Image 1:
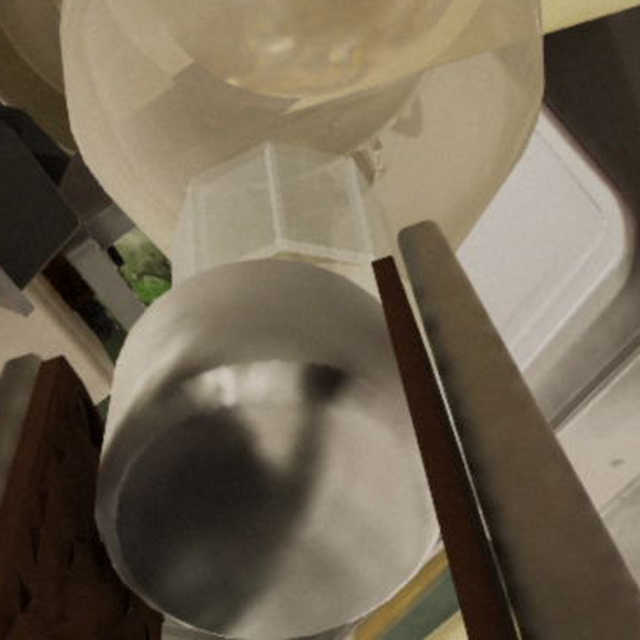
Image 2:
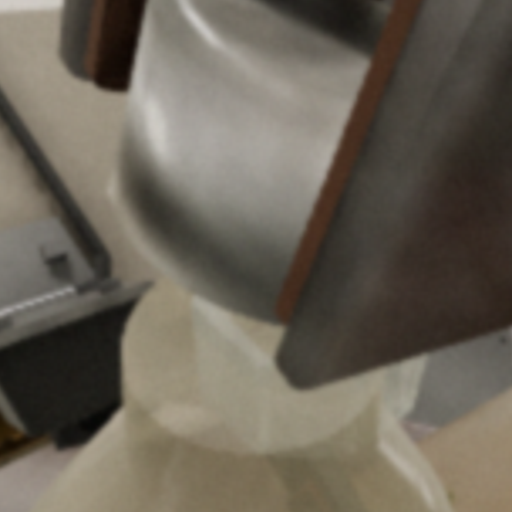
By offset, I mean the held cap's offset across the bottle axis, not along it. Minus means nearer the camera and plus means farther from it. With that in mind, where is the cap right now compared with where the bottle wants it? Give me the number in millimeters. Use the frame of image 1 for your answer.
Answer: +3 mm
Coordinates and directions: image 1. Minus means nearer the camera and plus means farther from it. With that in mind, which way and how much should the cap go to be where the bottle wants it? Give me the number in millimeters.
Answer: -3 mm
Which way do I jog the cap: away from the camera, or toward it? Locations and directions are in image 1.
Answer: toward
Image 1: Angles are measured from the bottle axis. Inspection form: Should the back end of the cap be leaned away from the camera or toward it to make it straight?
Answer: The back end should be leaned 15° away from the camera.
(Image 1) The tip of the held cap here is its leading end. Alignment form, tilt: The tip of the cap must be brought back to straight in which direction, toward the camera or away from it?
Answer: The tip must be brought back 15° toward the camera.
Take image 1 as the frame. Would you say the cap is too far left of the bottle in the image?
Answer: Yes
